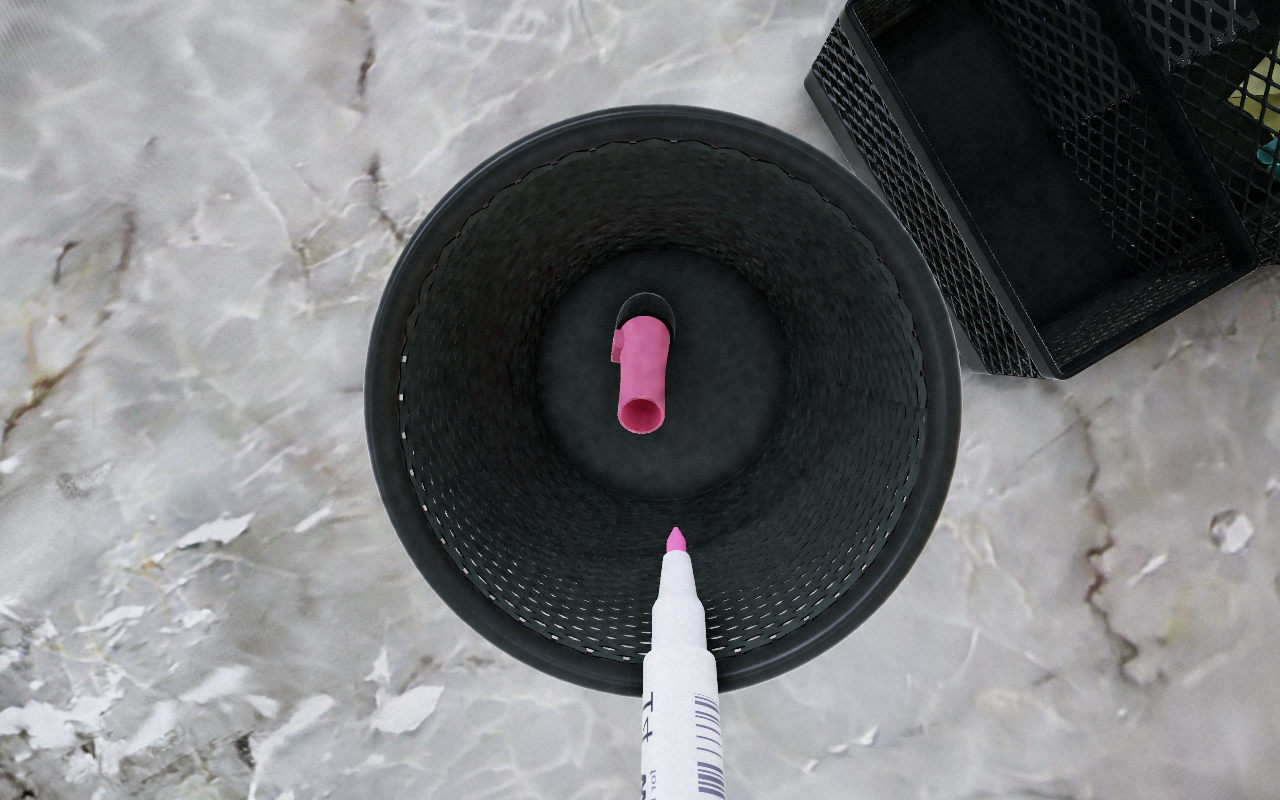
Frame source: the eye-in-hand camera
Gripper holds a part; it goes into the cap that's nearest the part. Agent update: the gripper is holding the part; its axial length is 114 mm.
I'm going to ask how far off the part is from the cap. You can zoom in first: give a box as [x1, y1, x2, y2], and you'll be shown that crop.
[430, 280, 810, 660]
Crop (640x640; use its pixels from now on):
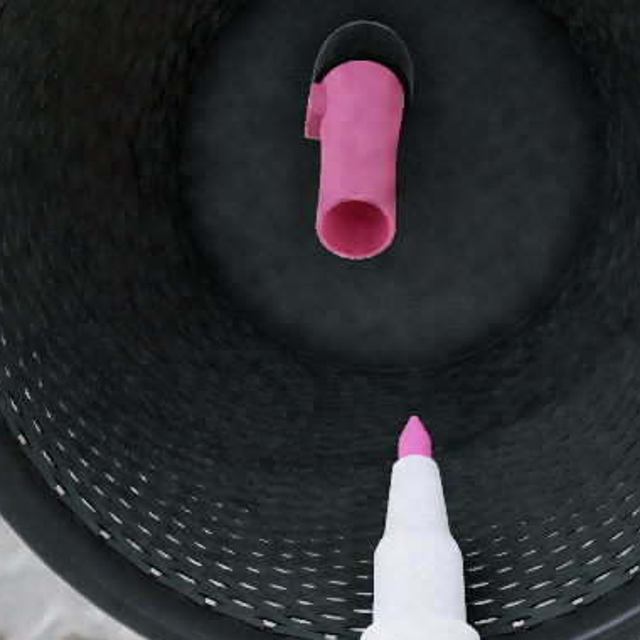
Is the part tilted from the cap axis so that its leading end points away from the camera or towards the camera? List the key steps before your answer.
Leading end at (414, 418)
20 mm back along its center line: (419, 596)
If it were straight, that would be at (419, 583)
The difference has a component of 14.9 px away from the camera
At about 6.53 px/mm, that's 14.9 / 6.53 = 2.3 mm
Its rear end leans asin(2.3 / 20) = 7° that way, so its leading end points towards the camera
Final answer: towards
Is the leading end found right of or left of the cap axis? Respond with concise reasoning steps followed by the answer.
Leading end at (414, 418), cap at (355, 228)
Gap along the axis ≈ 34.2 mm
Pushed straight in, it lands at (408, 228)
Its miss has a component of 52.4 px right
Scale that way ≈ 7.4 px/mm
Offset = 52.4 / 7.4 = 7.1 mm
Final answer: right
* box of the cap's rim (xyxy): [321, 200, 389, 255]
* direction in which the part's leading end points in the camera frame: [0.02, -0.66, 0.75]
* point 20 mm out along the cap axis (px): (351, 328)
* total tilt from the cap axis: 7°
